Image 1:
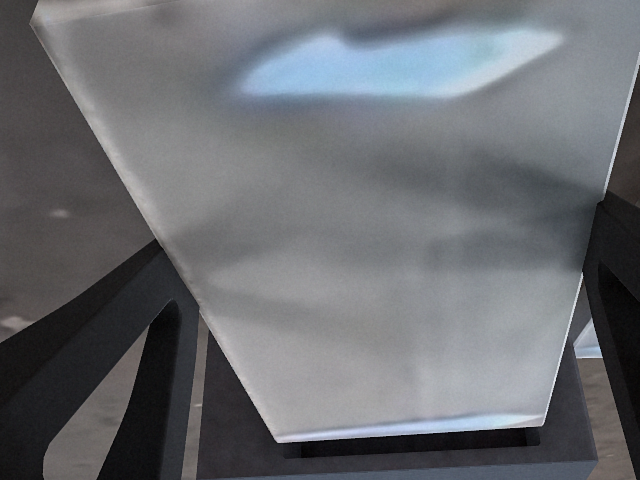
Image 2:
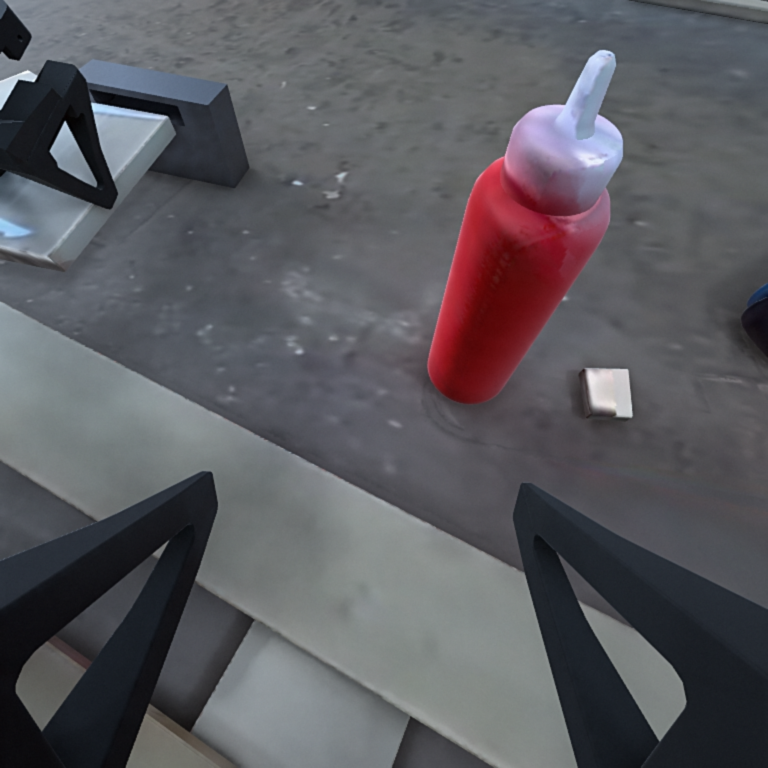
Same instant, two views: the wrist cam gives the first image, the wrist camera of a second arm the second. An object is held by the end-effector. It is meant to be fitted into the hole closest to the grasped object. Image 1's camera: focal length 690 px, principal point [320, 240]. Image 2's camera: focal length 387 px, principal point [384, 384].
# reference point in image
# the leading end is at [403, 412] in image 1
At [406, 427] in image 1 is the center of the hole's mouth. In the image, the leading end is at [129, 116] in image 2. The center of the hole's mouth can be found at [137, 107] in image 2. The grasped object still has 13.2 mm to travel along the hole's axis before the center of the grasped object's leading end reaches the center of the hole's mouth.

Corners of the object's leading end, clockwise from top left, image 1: [277, 398], [532, 380], [541, 428], [275, 444]
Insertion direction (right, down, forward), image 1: [0.16, 0.52, 0.84]
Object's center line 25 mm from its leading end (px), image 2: [112, 135]
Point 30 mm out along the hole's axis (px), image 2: [116, 127]
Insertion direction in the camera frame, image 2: [0.25, -0.84, 0.48]
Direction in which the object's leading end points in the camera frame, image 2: [0.24, -0.87, 0.42]
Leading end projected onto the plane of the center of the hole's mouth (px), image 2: [137, 108]
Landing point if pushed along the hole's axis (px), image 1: [406, 425]

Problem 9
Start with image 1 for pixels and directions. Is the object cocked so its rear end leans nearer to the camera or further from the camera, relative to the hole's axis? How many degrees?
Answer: 4° further

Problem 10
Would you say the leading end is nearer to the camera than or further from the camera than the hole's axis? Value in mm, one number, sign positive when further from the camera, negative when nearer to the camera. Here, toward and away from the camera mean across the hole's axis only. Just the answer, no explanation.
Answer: 0.5

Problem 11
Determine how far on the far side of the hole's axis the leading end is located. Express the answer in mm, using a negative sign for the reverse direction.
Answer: 0.5

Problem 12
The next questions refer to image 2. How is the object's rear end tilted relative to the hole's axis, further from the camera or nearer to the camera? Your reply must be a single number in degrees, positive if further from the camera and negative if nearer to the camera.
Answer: 2
